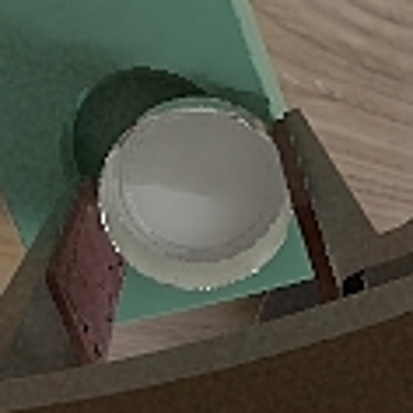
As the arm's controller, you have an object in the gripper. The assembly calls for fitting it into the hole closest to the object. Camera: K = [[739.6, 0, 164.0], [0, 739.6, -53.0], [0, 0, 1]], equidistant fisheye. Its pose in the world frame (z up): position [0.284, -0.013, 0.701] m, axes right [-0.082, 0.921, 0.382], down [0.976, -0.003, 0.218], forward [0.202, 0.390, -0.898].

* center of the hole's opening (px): [146, 157]
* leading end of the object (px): [198, 182]
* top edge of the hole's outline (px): [145, 67]
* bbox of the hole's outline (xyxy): [60, 67, 237, 241]
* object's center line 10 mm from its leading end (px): [196, 196]
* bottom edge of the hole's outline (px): [146, 241]
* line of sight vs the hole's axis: 22°
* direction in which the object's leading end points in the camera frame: [0.09, 0.02, 1.00]
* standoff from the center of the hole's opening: 0.005 m
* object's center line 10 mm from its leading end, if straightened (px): [189, 197]
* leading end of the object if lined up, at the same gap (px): [140, 163]
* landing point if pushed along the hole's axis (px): [202, 175]
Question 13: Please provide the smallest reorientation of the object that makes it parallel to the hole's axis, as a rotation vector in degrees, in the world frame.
[7, 1, 2]
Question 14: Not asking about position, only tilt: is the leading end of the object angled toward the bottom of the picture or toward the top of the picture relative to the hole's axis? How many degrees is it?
down, 1°
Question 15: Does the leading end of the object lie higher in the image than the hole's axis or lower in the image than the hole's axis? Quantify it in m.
lower, 0.003 m
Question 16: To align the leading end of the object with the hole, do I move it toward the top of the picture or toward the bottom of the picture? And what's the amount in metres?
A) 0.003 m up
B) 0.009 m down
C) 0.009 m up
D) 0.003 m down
A
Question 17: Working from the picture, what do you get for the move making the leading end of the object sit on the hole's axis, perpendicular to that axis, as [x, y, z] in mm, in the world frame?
[-1.6, -10.3, -8.0]
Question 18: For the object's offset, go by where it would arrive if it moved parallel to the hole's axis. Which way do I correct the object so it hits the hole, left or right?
left
